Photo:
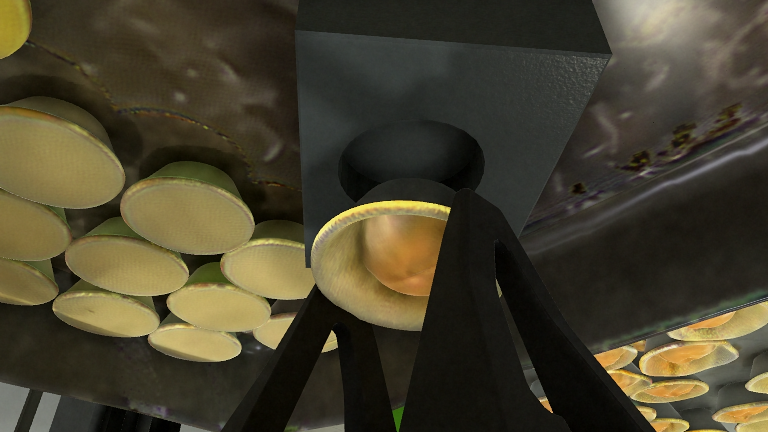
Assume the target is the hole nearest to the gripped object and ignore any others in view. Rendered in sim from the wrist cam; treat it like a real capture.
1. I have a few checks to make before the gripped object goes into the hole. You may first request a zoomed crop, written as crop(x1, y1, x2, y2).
crop(280, 90, 530, 340)
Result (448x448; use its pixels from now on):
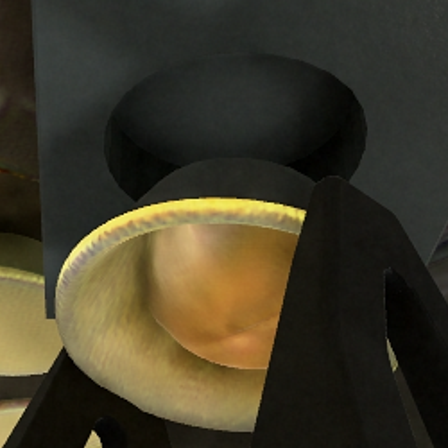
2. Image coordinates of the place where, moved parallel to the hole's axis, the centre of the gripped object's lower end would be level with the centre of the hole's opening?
[237, 147]
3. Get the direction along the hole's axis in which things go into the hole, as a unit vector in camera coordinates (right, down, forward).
[0.00, -0.81, 0.59]
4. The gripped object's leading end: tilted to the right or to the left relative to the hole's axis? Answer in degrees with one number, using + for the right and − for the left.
6
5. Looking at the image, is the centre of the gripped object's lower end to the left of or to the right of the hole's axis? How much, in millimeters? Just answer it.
0 mm
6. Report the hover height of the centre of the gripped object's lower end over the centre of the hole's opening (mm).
17 mm
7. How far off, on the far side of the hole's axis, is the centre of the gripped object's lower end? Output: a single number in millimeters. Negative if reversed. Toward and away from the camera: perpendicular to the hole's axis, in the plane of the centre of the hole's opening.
-1
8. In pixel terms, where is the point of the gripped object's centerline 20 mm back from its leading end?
[231, 324]
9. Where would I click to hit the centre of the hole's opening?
[236, 150]
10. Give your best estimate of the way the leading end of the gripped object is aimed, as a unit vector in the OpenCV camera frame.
[0.11, -0.73, 0.68]
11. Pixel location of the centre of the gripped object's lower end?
[240, 226]
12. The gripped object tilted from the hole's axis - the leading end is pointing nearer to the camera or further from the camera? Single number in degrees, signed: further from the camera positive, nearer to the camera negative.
7
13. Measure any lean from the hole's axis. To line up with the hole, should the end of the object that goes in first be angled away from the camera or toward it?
toward
